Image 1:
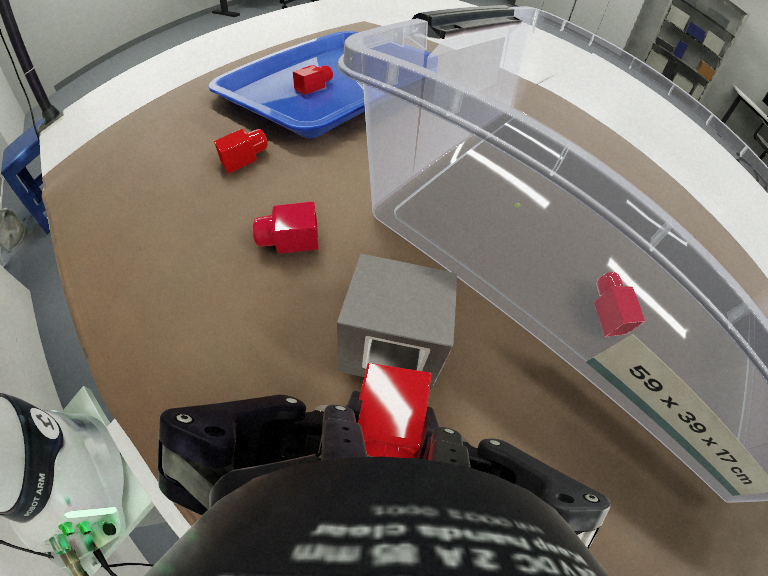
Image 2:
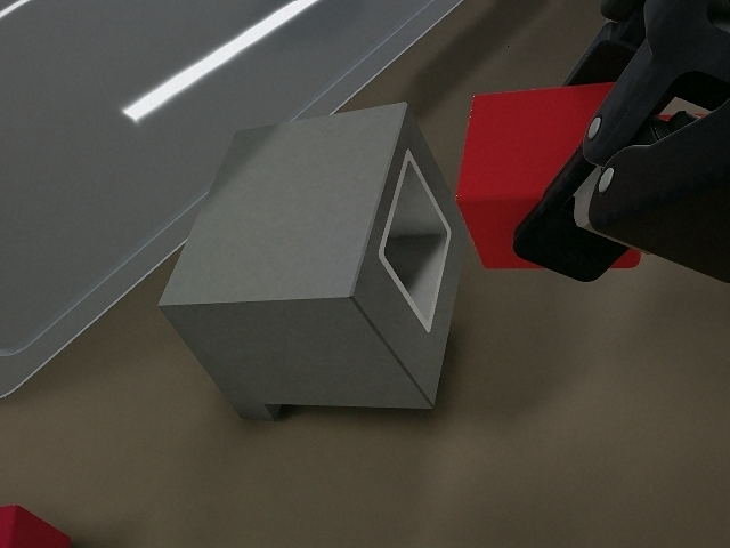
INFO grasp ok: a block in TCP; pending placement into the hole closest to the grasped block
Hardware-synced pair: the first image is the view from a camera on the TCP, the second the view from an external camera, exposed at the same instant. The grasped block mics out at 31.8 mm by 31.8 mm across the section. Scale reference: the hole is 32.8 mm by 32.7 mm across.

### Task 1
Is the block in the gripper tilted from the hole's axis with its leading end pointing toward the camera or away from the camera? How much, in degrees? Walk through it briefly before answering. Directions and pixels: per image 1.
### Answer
Leading end at x=398, y=380
30 mm back along its center line: x=388, y=434
If it were straight, that would be at x=388, y=432
The difference has a component of 1.8 px away from the camera
At about 0.66 px/mm, that's 1.8 / 0.66 = 2.7 mm
Its rear end leans asin(2.7 / 30) = 5° that way, so its leading end points toward the camera
So: Toward, 5°

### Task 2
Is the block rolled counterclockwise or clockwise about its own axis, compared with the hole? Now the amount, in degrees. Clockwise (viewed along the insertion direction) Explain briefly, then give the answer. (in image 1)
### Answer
Across its leading end, its midline runs from x=368, y=375 to x=428, y=384
Matched to the hole, that would run from x=368, y=373 to x=427, y=385
So it's rolled about 6° counterclockwise
So: Counterclockwise, 6°

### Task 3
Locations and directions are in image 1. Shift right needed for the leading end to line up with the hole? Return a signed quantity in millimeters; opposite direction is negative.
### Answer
-4.6

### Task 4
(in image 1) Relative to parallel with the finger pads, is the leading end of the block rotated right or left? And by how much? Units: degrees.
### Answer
Left, 1°

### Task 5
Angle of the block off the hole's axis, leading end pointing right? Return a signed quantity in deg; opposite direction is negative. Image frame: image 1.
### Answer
0

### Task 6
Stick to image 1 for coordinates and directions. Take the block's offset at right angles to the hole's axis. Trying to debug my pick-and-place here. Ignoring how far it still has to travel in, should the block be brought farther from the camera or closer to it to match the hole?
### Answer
Farther

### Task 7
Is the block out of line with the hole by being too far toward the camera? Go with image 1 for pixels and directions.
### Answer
Yes

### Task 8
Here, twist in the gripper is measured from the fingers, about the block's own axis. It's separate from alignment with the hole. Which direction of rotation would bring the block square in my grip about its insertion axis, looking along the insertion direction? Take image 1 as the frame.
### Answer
Clockwise

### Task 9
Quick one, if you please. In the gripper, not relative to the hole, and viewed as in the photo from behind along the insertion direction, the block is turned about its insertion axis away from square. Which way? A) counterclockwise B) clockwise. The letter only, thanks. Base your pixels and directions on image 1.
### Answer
A
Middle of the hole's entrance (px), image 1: x=394, y=359
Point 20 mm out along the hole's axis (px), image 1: x=388, y=388
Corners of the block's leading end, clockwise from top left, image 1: x=367, y=362, x=431, y=372, x=425, y=395, x=370, y=386
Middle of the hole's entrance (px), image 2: x=418, y=242
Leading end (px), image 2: x=478, y=184
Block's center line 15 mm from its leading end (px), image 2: x=539, y=181
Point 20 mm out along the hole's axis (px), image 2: x=487, y=236
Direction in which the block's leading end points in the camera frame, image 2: [-0.92, 0.00, 0.39]
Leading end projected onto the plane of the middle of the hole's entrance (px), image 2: x=399, y=193
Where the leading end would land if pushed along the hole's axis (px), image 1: x=404, y=346
